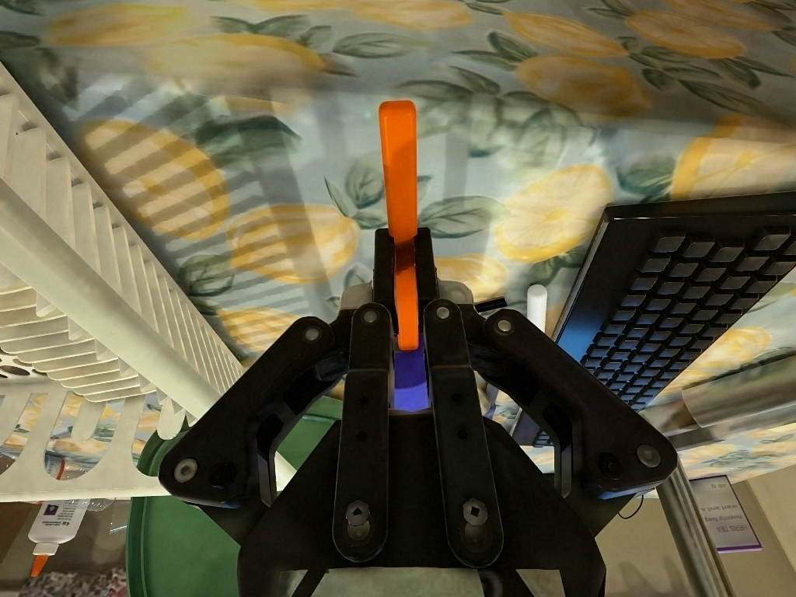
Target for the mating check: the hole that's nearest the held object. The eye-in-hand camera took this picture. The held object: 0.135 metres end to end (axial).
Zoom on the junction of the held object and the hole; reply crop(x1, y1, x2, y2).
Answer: crop(370, 280, 470, 380)
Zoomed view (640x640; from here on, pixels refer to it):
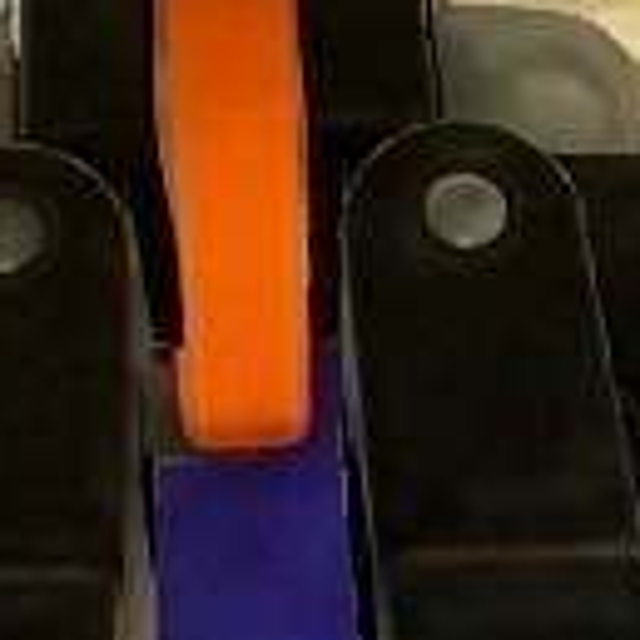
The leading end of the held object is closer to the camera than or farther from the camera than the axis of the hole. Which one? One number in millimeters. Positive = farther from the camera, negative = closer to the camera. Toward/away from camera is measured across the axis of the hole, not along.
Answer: -2.0
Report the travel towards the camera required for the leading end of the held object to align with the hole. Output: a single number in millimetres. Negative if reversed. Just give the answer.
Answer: -2.0
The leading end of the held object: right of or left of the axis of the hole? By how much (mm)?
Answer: 4.6 mm right
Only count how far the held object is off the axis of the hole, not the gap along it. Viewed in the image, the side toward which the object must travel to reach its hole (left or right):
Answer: Left
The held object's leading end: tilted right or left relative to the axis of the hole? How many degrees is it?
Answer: 0.0°
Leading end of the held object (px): [246, 423]
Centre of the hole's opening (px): [192, 410]
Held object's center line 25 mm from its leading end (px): [238, 261]
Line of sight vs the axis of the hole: 30.9°
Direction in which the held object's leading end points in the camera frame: [0.05, 0.61, 0.79]
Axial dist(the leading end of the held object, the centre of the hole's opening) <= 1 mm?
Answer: Yes
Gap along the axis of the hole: 0.6 mm
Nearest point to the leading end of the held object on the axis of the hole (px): [192, 407]
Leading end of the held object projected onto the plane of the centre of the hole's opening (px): [246, 426]
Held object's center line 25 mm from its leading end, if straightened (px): [238, 262]
